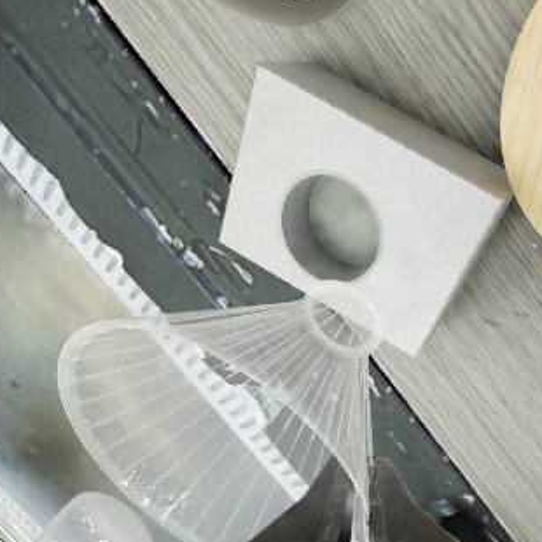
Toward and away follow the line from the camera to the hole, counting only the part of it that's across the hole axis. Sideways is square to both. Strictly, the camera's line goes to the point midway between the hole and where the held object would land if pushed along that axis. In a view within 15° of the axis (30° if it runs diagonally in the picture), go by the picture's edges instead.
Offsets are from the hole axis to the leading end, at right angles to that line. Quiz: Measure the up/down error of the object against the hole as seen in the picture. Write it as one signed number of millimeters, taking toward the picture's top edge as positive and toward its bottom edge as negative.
-30.7 mm
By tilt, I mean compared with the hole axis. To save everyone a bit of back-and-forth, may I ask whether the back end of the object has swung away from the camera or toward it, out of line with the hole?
Away
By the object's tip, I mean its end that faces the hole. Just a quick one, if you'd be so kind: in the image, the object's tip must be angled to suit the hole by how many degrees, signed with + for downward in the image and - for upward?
+6°
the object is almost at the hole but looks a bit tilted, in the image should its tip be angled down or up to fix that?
its tip should be angled down.
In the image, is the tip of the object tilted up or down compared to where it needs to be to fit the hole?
up
